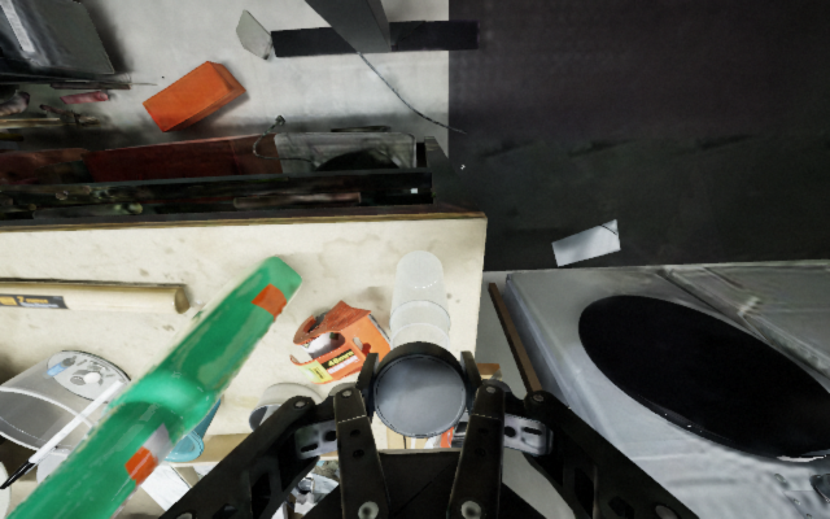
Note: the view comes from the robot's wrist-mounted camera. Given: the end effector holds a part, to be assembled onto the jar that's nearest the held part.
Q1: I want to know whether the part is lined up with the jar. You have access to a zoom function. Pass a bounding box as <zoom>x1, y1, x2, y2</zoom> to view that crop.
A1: <zoom>280, 270, 460, 450</zoom>
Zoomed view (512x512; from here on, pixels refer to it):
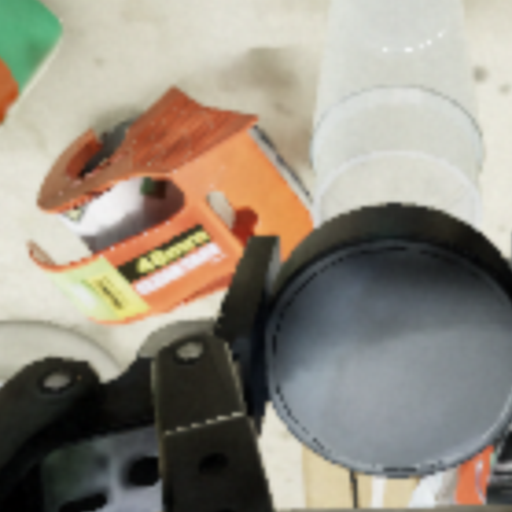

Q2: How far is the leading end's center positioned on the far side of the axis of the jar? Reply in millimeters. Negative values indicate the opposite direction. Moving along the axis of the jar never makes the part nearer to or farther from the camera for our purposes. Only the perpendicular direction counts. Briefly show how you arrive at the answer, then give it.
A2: Leading end at (396, 321), jar at (397, 216)
Gap along the axis ≈ 33.2 mm
Pushed straight on, it lands at (395, 199)
Its miss has a component of 16.5 px to the near side
Scale that way ≈ 3.15 px/mm
Offset = 16.5 / 3.15 = 5.2 mm
Answer: -5.2

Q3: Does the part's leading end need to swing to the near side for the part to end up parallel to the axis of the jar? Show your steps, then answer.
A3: Leading end at (396, 321)
10 mm back along its center line: (396, 354)
If it were straight, that would be at (396, 367)
The difference has a component of 10.6 px to the near side
At about 3.51 px/mm, that's 10.6 / 3.51 = 3.0 mm
Its tail end leans asin(3.0 / 10) = 17° that way, so its leading end points to the far side
Answer: Yes

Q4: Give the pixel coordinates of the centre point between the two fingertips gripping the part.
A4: (395, 267)

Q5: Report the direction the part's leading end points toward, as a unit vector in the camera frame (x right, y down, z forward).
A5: [0.02, -0.18, 0.98]
